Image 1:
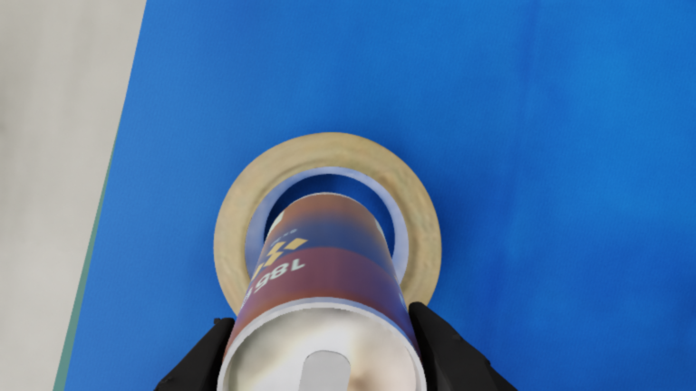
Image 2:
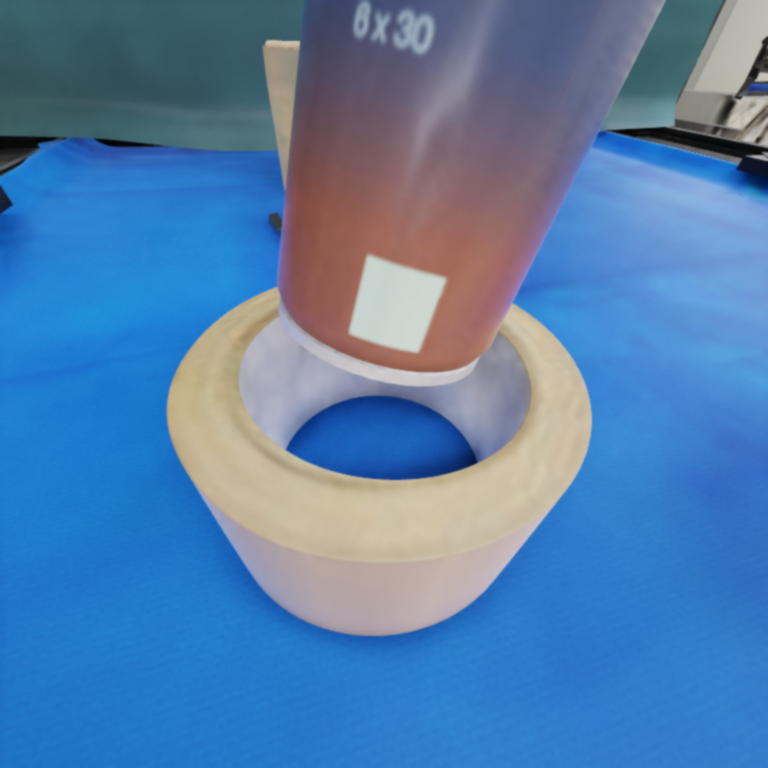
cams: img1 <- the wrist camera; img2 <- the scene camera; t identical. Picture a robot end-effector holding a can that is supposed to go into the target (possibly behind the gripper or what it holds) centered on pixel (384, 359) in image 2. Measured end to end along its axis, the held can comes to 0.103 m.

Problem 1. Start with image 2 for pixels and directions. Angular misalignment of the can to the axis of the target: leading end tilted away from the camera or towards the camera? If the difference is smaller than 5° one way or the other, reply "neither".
towards
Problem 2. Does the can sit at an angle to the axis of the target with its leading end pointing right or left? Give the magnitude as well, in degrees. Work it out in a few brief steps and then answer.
Leading end at (382, 324)
50 mm back along its center line: (457, 67)
If it were straight, that would be at (391, 49)
The difference has a component of 70.7 px right
At about 6.16 px/mm, that's 70.7 / 6.16 = 11.5 mm
Its rear end leans asin(11.5 / 50) = 13° that way, so its leading end points left
Final answer: 13° left
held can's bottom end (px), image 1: (326, 246)
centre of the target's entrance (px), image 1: (326, 246)
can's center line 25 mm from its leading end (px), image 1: (325, 269)
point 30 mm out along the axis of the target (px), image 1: (324, 253)
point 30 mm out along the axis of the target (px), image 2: (389, 251)
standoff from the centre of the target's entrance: 11.5 mm
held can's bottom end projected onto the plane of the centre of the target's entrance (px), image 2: (381, 359)
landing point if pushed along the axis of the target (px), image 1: (327, 244)
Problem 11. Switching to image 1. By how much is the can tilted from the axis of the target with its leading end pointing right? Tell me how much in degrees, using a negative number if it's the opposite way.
-1
